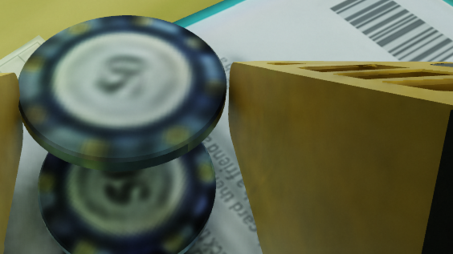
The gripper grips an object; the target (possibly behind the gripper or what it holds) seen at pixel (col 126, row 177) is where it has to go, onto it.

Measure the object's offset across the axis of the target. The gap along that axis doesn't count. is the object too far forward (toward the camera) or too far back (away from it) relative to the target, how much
too far back, 4 mm
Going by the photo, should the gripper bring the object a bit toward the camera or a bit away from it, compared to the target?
A bit toward the camera, 4 mm.
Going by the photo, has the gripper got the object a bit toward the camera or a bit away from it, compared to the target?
A bit away from the camera, 4 mm.
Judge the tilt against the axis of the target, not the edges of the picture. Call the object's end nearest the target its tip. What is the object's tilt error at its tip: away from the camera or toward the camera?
The tip is off by 7° toward the camera.
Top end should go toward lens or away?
toward
